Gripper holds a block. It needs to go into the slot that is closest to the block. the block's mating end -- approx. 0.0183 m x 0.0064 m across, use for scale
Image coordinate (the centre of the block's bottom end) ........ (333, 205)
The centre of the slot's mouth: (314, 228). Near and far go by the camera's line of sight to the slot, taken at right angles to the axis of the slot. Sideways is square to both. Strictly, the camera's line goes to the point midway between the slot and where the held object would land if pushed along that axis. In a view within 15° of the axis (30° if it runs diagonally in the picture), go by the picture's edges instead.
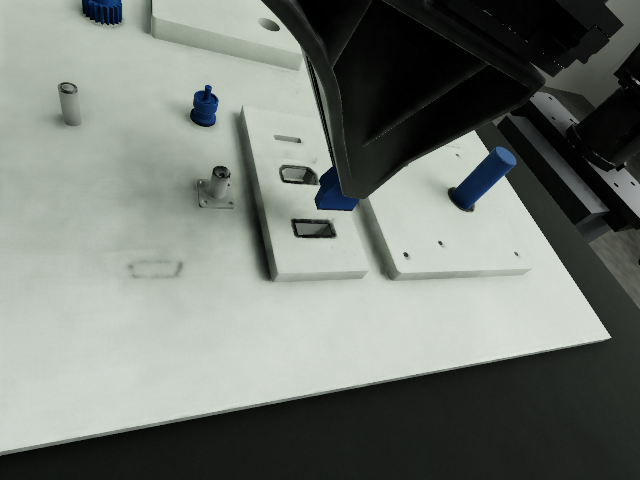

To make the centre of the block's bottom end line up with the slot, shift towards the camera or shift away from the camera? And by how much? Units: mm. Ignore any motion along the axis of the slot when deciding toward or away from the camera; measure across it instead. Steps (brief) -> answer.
Lower end at (333, 205), slot at (314, 228)
Gap along the axis ≈ 19.0 mm
Pushed straight in, it lands at (318, 228)
Its miss has a component of 2.2 px away from the camera
Scale that way ≈ 1.43 px/mm
Offset = 2.2 / 1.43 = 1.5 mm
Answer: towards, 1.5 mm

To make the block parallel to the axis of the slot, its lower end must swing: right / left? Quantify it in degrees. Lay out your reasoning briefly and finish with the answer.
Lower end at (333, 205)
10 mm back along its center line: (341, 190)
If it were straight, that would be at (342, 191)
The difference has a component of 0.6 px left
At about 2.22 px/mm, that's 0.6 / 2.22 = 0.3 mm
Its back end leans asin(0.3 / 10) = 2° that way, so its lower end points right
Answer: left, 2°

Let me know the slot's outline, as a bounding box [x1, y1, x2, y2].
[294, 222, 332, 235]

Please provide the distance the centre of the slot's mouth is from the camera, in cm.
19.0 cm

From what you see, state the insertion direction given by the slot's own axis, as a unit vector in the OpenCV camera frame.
[-0.37, 0.56, 0.74]

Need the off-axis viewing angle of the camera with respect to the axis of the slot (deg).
43°

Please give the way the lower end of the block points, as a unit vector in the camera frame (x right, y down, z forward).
[-0.34, 0.57, 0.74]
